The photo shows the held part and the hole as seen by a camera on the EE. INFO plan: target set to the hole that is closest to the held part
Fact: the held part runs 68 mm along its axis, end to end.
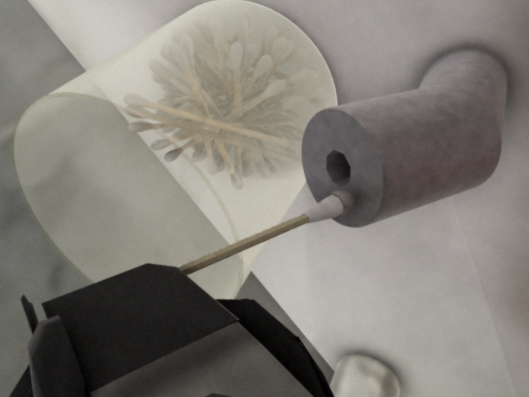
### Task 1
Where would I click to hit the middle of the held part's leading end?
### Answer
x=351, y=198
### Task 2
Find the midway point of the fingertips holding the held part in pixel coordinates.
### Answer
x=97, y=295
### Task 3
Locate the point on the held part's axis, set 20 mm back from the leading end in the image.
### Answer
x=279, y=229
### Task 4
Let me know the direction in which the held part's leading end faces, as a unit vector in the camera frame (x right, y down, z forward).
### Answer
[0.85, -0.26, 0.45]
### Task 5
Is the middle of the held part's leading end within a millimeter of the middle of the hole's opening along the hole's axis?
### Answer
Yes
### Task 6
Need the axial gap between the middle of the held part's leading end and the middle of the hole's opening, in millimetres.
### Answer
0.9
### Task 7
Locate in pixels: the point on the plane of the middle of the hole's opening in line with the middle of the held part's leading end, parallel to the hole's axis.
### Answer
x=354, y=197
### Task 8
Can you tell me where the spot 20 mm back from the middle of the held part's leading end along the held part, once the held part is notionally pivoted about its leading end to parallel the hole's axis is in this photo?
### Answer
x=275, y=222
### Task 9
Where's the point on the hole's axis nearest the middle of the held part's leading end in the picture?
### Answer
x=335, y=169
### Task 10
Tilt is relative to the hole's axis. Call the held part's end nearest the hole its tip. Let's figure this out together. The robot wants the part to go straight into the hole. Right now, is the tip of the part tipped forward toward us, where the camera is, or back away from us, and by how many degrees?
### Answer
Back away from us, 1.6 degrees.
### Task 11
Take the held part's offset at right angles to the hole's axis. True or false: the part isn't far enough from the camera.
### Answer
True
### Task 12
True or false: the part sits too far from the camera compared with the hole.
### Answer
False
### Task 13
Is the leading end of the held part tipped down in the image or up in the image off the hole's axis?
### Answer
Up
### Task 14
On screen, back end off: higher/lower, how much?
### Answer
Lower, 4.4°
